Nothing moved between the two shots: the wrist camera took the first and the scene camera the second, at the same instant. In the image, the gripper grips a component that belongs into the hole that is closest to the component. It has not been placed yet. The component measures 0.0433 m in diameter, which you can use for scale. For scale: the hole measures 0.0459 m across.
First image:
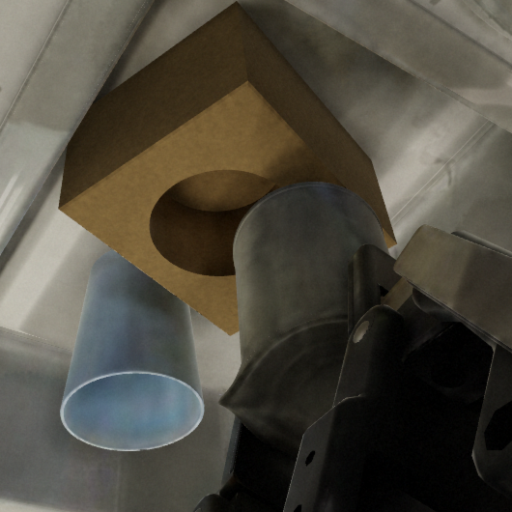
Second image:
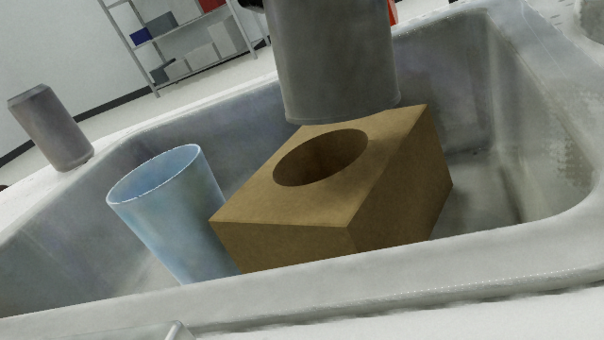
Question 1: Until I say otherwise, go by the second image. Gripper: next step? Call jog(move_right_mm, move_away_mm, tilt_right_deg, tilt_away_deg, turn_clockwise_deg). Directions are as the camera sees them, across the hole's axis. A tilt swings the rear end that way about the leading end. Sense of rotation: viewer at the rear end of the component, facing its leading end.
jog(-16.5, 19.9, -13, -5, 0)
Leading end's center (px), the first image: (308, 248)
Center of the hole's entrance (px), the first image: (223, 226)
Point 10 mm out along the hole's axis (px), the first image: (225, 248)
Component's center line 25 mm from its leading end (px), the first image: (319, 299)
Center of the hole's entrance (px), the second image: (319, 155)
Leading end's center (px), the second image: (342, 107)
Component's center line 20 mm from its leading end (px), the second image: (333, 53)
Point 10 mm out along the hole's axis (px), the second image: (310, 136)
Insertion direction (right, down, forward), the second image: [0.40, 0.82, 0.41]
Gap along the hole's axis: 23.0 mm
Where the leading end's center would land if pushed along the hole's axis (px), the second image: (363, 158)
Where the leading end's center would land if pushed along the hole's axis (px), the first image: (298, 195)

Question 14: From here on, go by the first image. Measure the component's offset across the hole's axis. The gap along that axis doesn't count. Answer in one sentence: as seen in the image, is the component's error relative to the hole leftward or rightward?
Its error is rightward.

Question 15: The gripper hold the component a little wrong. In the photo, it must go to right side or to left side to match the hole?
Left side

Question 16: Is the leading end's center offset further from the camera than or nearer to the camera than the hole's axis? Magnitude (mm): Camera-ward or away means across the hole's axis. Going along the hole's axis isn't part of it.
8.6 mm nearer

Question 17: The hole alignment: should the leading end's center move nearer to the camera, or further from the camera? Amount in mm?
8.6 mm further
